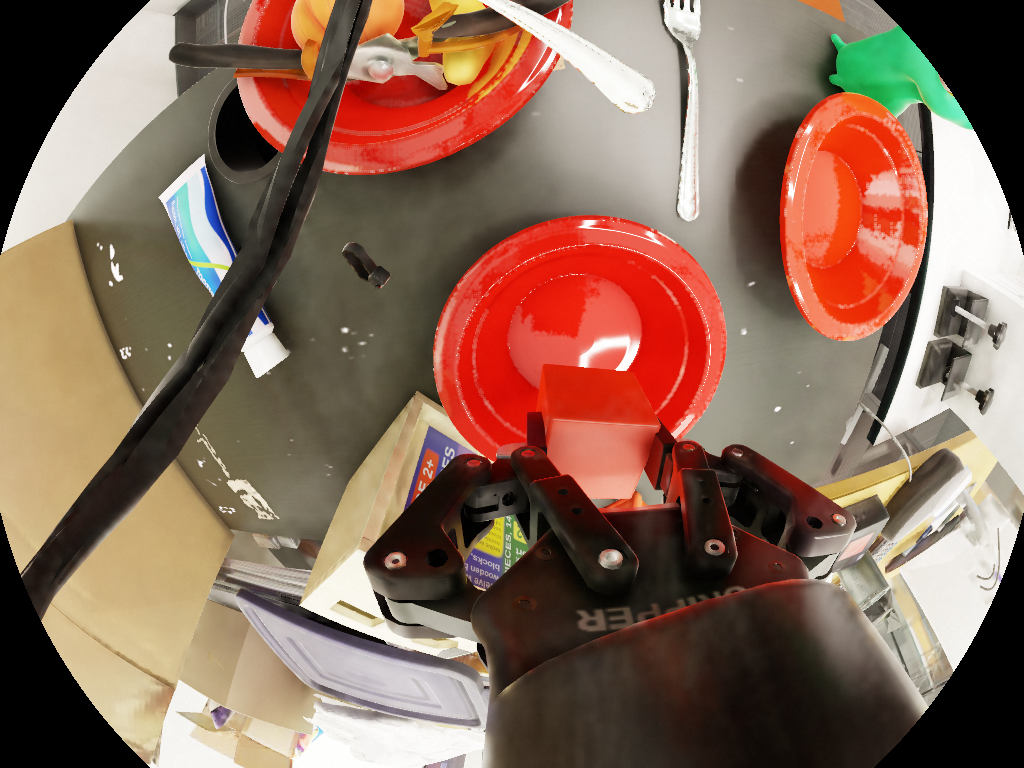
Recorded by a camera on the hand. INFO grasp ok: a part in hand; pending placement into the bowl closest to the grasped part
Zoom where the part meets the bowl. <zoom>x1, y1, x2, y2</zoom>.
<zoom>220, 180, 780, 740</zoom>
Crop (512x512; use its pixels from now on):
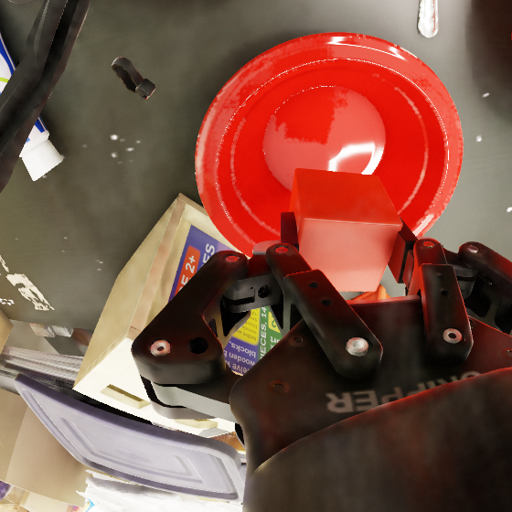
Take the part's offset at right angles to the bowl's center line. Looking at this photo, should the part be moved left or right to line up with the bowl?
It should be moved right.
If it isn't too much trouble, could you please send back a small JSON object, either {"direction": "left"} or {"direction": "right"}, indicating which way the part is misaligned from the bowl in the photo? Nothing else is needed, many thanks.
{"direction": "left"}
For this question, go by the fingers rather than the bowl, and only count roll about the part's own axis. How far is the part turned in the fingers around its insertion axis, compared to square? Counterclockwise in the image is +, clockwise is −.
-6°
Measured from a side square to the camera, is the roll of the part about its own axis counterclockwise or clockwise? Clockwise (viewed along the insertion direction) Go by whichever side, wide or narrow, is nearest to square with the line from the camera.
Clockwise
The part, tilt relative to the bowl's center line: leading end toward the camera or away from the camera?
Away
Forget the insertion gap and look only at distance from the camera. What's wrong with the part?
Too far from the camera.
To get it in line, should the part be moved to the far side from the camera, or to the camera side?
To the camera side, 2 mm.
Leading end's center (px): (330, 205)
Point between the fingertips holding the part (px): (336, 226)
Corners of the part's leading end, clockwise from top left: (294, 166), (378, 174), (359, 238), (285, 233)
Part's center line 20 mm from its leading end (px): (335, 226)
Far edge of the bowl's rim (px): (357, 260)
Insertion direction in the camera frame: [0.01, -0.54, 0.84]
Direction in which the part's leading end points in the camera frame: [0.01, -0.51, 0.86]
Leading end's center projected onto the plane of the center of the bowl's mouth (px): (325, 186)
